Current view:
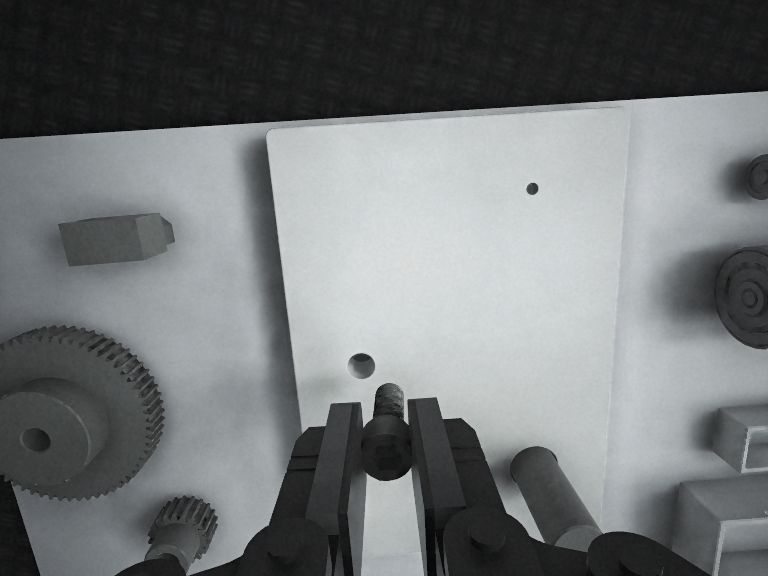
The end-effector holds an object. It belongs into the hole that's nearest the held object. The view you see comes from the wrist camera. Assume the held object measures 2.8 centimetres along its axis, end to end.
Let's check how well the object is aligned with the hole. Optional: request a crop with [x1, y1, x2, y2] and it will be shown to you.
[310, 310, 480, 480]
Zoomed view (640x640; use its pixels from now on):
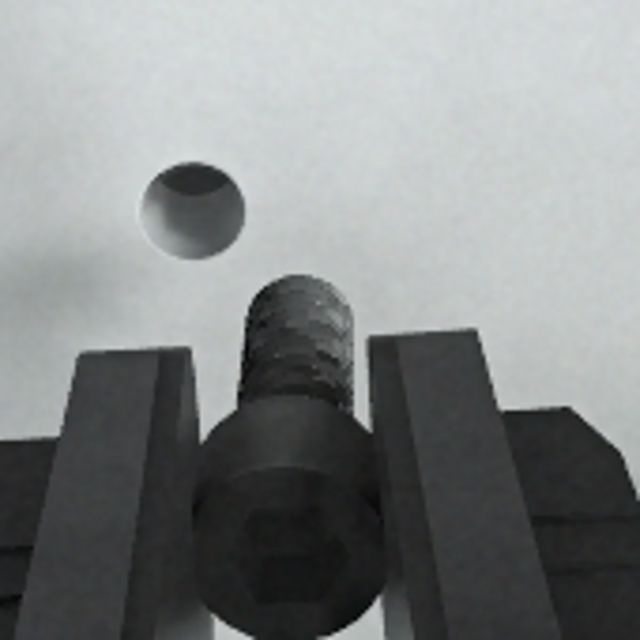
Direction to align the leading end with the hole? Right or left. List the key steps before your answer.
Leading end at (299, 321), hole at (192, 212)
Gap along the axis ≈ 20.8 mm
Pushed straight in, it lands at (288, 205)
Its miss has a component of 96.7 px right
Scale that way ≈ 11.59 px/mm
Offset = 96.7 / 11.59 = 8.3 mm
Final answer: left
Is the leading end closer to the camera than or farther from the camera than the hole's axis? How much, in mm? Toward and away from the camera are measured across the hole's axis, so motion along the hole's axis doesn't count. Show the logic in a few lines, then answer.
Leading end at (299, 321), hole at (192, 212)
Gap along the axis ≈ 20.8 mm
Pushed straight in, it lands at (288, 205)
Its miss has a component of 4.5 px closer to the camera
Scale that way ≈ 10.72 px/mm
Offset = 4.5 / 10.72 = 0.4 mm
Final answer: 0.4 mm closer
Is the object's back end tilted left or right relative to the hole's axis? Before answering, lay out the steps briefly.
Leading end at (299, 321)
20 mm back along its center line: (290, 479)
If it were straight, that would be at (313, 473)
The difference has a component of 22.8 px left
At about 15.82 px/mm, that's 22.8 / 15.82 = 1.4 mm
Its back end leans asin(1.4 / 20) = 4° that way, so its leading end points right
Final answer: left
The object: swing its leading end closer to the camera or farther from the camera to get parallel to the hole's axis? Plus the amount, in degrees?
1° farther
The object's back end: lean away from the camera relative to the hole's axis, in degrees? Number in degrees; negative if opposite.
1
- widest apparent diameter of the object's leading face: 107 px
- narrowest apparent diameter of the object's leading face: 95 px
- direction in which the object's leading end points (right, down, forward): [0.04, -0.27, 0.96]
